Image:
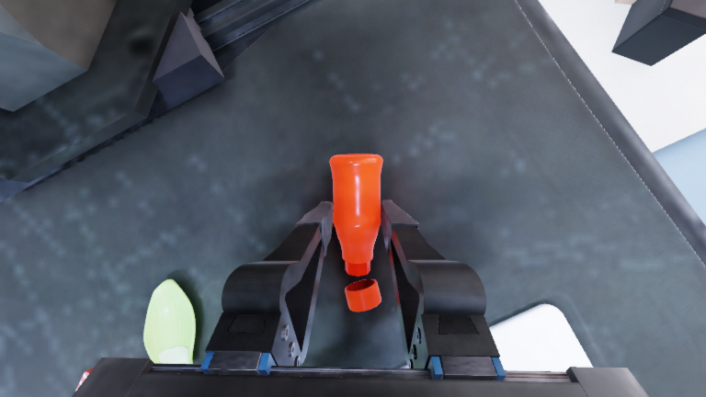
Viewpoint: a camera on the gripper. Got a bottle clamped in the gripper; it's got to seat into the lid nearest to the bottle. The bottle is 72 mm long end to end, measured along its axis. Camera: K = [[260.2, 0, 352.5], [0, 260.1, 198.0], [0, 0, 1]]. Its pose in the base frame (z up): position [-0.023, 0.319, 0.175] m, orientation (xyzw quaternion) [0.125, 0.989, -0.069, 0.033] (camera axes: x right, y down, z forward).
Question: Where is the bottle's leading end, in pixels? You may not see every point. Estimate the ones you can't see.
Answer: (357, 270)
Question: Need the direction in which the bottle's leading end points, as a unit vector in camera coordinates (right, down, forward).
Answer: [0.02, 0.97, 0.22]
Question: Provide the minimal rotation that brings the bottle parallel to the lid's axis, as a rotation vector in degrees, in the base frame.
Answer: [14, 2, 14]
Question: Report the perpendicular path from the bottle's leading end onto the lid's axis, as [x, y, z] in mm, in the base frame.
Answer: [0.1, 0.7, 5.7]
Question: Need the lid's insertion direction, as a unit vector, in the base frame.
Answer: [0.00, 0.99, -0.12]
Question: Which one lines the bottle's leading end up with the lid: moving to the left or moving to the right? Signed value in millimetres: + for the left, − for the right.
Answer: 0.7
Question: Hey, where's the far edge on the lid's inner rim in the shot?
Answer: (359, 281)
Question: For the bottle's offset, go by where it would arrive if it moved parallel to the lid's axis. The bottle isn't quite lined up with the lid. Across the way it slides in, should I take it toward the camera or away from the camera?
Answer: toward
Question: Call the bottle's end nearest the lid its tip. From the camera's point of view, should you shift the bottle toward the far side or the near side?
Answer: The near side
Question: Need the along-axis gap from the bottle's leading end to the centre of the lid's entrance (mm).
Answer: 7.8
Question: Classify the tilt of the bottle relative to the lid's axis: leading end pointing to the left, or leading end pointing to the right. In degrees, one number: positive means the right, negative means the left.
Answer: -12
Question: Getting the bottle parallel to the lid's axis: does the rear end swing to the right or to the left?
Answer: Left
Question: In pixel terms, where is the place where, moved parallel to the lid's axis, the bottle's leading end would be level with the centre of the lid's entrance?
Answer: (360, 282)
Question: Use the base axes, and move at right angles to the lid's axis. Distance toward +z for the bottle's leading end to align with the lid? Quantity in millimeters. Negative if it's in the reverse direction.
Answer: 5.7
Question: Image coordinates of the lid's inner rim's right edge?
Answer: (374, 281)
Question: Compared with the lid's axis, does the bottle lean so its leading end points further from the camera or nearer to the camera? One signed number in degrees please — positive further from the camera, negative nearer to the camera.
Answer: 15
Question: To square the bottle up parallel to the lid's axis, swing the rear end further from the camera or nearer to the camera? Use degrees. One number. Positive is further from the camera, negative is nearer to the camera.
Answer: 15
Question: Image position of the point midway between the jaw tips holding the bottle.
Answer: (356, 208)
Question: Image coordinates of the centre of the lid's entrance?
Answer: (360, 285)
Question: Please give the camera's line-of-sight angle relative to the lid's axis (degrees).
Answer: 73
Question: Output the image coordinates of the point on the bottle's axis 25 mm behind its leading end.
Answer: (357, 232)
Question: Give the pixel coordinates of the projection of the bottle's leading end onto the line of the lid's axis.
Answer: (357, 272)
